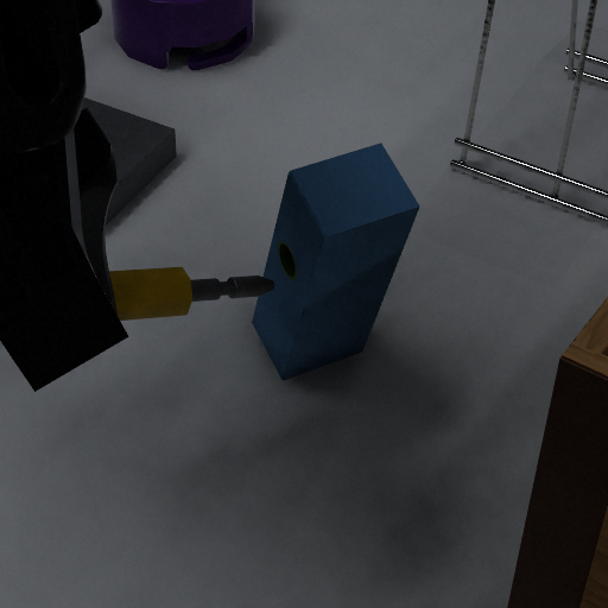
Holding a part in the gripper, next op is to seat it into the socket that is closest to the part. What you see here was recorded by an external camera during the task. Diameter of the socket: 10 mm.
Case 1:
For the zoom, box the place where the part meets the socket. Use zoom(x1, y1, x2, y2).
zoom(130, 140, 360, 370)
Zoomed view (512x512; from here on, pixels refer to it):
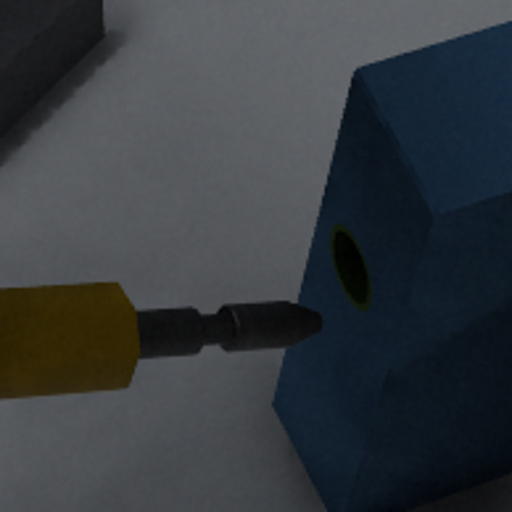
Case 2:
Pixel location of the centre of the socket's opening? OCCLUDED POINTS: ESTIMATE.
[350, 267]
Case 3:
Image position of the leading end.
[319, 321]
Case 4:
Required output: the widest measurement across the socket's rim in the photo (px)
77
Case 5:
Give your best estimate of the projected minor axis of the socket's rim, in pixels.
27
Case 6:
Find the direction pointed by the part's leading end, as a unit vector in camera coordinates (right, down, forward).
[0.83, -0.07, 0.55]
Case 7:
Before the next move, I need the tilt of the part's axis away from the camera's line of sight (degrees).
58
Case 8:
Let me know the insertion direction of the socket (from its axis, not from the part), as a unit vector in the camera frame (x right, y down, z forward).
[0.89, -0.30, 0.35]
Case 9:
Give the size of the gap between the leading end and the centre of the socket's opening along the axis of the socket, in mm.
9
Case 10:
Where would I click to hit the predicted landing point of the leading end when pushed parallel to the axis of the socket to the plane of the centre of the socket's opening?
[379, 301]
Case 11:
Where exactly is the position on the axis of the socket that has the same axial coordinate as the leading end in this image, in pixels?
[290, 287]
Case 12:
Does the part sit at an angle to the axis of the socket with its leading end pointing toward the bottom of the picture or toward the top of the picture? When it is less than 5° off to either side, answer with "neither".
down
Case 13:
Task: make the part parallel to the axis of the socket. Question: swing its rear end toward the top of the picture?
no
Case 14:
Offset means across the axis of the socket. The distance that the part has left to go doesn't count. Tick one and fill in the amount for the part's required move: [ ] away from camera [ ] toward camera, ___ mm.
Away from camera, 6 mm
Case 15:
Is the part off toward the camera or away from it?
toward
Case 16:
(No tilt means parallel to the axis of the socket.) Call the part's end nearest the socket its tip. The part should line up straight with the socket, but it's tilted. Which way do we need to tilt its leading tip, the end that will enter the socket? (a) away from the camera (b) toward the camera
b
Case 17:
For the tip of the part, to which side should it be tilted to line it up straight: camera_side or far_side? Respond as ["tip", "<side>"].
["tip", "camera_side"]
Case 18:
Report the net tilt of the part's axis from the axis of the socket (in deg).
18
